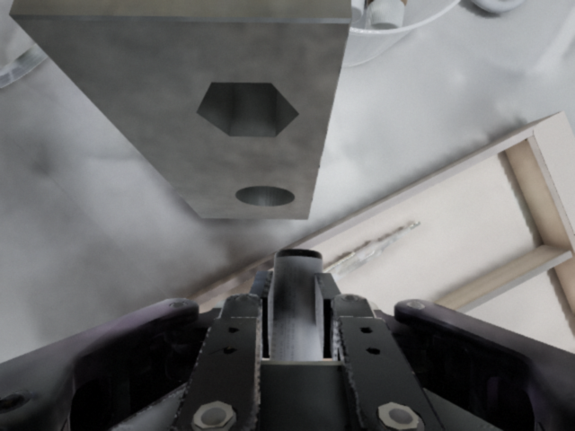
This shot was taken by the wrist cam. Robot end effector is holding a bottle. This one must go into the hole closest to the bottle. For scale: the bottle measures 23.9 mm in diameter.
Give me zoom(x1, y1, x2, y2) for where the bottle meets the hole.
zoom(190, 120, 450, 380)
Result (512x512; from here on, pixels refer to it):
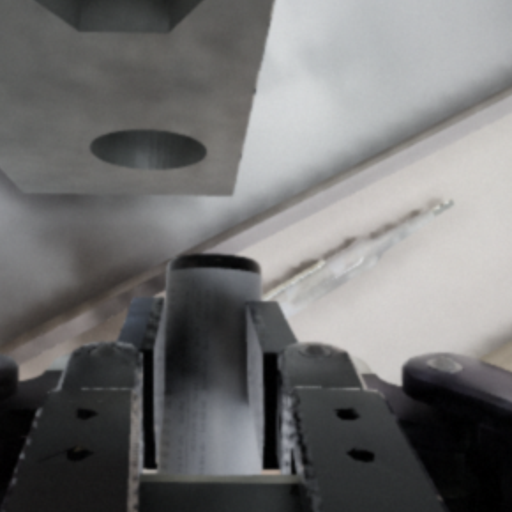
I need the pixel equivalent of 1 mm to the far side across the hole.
1.4
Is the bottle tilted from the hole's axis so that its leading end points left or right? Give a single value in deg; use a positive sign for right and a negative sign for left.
1
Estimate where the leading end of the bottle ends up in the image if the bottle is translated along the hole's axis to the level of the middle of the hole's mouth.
(215, 162)
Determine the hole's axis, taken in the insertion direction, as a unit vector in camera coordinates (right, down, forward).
[0.02, -0.96, 0.29]
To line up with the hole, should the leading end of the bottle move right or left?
left
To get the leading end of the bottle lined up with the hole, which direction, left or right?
left
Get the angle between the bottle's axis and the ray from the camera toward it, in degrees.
80°
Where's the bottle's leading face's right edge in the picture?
(261, 262)
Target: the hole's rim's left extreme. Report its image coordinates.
(90, 150)
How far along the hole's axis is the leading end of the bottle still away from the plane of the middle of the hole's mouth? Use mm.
26 mm
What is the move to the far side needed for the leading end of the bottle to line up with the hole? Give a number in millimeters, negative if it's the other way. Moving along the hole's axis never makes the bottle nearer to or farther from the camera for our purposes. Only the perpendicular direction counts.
-7
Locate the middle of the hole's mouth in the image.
(148, 151)
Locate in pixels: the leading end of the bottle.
(214, 260)
